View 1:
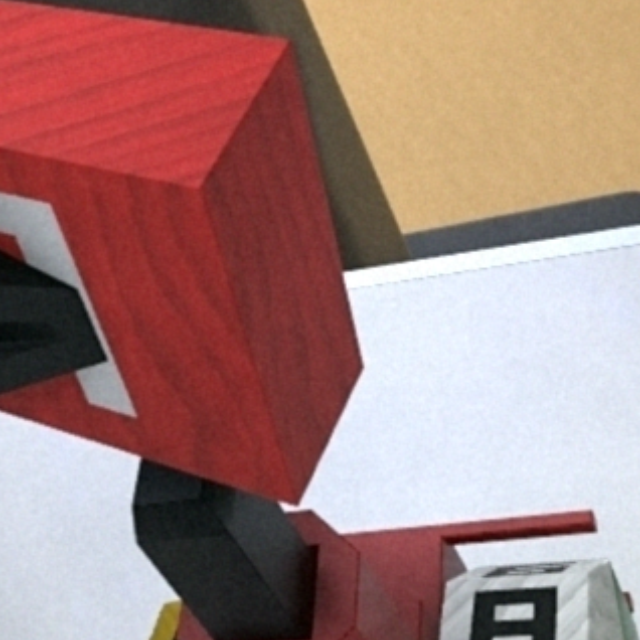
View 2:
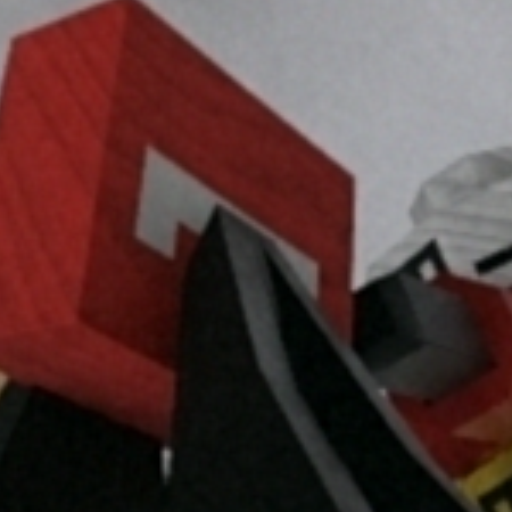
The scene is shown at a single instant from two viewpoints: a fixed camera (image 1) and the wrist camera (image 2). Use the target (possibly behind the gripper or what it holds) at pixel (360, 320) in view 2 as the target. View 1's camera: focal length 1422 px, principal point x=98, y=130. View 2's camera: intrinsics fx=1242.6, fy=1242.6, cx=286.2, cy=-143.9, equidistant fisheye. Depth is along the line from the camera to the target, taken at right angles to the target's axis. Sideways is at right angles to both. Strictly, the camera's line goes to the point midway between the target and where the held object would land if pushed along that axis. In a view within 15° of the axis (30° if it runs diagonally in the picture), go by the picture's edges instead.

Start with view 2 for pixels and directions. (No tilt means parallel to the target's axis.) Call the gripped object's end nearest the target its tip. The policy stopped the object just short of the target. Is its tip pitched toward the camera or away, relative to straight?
Its tip is pitched toward the camera.
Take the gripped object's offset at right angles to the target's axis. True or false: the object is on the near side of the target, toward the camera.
False
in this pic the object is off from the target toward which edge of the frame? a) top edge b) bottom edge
b
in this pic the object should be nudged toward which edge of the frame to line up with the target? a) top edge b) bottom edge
a
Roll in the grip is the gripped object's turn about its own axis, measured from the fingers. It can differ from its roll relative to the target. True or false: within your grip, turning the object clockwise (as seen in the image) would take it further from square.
True
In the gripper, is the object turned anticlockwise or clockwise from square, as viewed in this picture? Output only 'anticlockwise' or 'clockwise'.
clockwise
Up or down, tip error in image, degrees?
Down 9°
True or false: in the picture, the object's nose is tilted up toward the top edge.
False
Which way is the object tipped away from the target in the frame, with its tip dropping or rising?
dropping
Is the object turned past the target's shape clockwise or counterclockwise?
clockwise
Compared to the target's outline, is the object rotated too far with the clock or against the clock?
with
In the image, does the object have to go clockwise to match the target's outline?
No.
